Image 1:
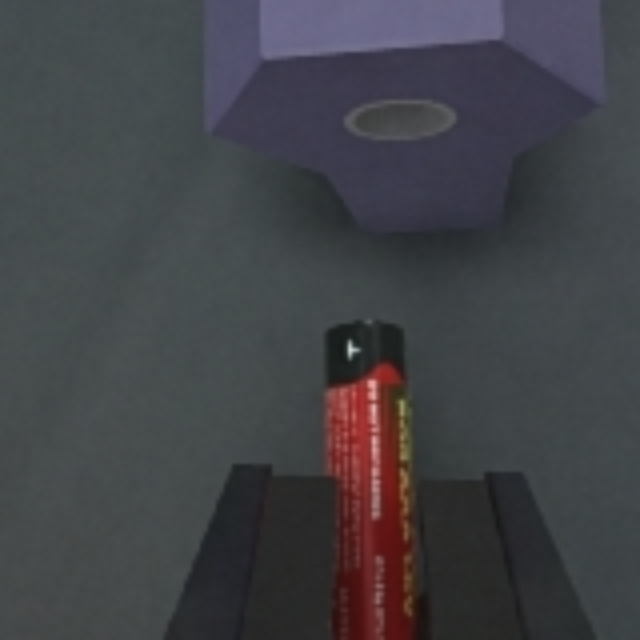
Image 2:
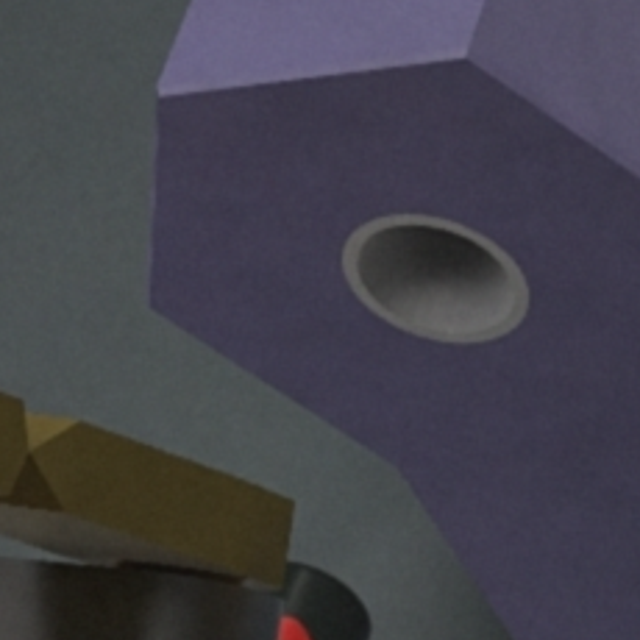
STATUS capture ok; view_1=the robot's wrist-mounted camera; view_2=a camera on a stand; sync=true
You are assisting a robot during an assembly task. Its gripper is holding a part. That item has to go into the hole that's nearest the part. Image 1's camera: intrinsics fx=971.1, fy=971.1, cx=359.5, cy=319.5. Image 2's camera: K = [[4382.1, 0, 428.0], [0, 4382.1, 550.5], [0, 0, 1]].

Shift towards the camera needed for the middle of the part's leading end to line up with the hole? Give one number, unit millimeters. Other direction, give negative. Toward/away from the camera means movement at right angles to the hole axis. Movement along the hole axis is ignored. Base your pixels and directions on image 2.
+8
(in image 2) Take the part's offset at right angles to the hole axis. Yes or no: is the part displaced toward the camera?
No
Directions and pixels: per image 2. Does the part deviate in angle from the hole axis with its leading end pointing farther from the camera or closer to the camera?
farther
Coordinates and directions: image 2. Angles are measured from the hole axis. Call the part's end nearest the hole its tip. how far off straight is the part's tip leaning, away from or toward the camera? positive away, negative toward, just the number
+5°
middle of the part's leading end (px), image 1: (364, 322)
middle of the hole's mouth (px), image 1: (400, 120)
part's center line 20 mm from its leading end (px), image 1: (369, 485)
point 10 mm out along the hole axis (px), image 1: (403, 200)
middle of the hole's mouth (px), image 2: (435, 279)
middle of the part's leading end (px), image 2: (307, 596)
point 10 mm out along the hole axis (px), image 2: (398, 387)
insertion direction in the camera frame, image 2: [0.26, -0.79, 0.56]
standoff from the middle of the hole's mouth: 24 mm
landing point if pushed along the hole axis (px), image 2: (397, 337)
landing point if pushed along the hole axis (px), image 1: (359, 138)
